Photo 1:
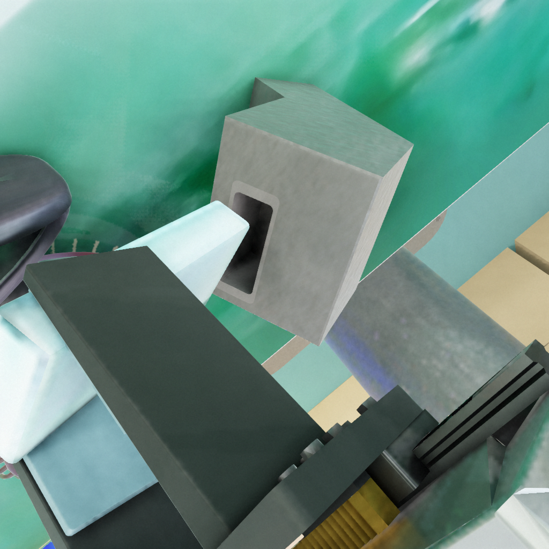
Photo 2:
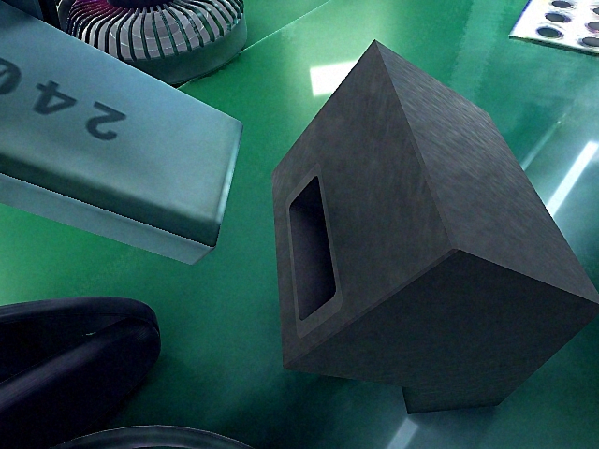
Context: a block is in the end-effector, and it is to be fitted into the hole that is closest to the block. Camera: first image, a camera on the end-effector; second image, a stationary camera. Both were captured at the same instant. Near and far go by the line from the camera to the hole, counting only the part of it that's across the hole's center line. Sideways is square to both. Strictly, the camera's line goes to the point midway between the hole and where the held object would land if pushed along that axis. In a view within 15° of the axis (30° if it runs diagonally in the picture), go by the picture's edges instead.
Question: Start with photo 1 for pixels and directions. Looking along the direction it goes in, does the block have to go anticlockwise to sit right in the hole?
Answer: Yes
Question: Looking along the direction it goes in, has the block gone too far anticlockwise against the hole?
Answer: No
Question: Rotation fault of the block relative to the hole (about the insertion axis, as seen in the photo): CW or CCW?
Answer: CW
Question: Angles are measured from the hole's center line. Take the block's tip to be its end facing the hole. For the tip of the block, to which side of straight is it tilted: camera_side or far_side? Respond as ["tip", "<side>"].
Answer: ["tip", "far_side"]
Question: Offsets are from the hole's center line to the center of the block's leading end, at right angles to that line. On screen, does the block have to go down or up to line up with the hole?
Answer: Down
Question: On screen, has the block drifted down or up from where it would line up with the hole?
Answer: Up
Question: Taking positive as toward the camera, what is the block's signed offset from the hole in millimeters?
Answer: +7.2 mm
